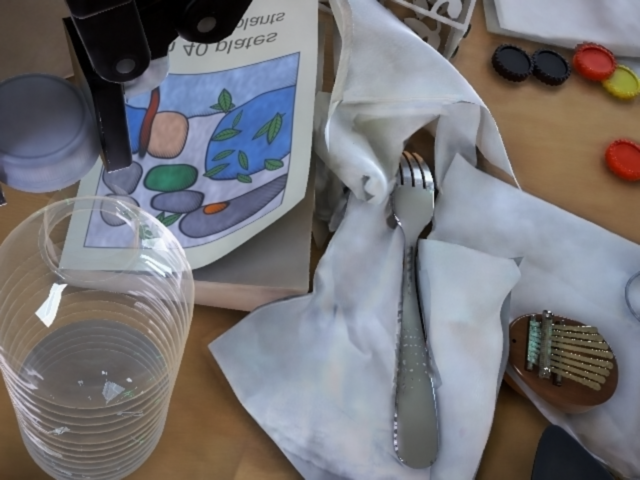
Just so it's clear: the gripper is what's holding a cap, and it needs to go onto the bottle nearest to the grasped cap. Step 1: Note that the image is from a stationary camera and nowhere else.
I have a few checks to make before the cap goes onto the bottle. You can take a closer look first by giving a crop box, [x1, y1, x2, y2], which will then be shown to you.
[0, 70, 270, 340]
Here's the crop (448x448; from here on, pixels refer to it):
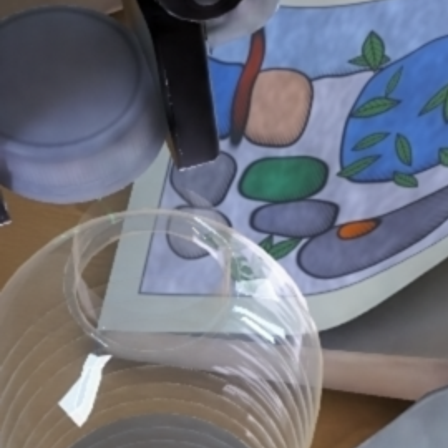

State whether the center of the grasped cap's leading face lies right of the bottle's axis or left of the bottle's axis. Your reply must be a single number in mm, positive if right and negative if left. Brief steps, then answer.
Lower end at (71, 122), bottle at (153, 276)
Gap along the axis ≈ 20.5 mm
Pushed straight on, it lands at (79, 195)
Its miss has a component of 69.6 px left
Scale that way ≈ 6.47 px/mm
Offset = 69.6 / 6.47 = 10.8 mm
=> -10.8

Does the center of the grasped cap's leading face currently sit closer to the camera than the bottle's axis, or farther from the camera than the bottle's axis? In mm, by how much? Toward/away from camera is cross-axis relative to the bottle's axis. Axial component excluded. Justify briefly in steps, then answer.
Lower end at (71, 122), bottle at (153, 276)
Gap along the axis ≈ 20.5 mm
Pushed straight on, it lands at (79, 195)
Its miss has a component of 83.9 px farther from the camera
Scale that way ≈ 5.27 px/mm
Offset = 83.9 / 5.27 = 15.9 mm
=> 15.9 mm farther

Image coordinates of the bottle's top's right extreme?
(241, 271)

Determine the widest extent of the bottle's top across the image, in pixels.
177

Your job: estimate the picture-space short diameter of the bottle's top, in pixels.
148

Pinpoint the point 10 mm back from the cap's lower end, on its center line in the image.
(58, 83)

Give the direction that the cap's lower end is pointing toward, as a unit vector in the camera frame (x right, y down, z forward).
[-0.15, 0.44, 0.89]

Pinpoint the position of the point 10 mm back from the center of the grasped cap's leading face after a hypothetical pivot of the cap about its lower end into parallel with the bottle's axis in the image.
(66, 81)
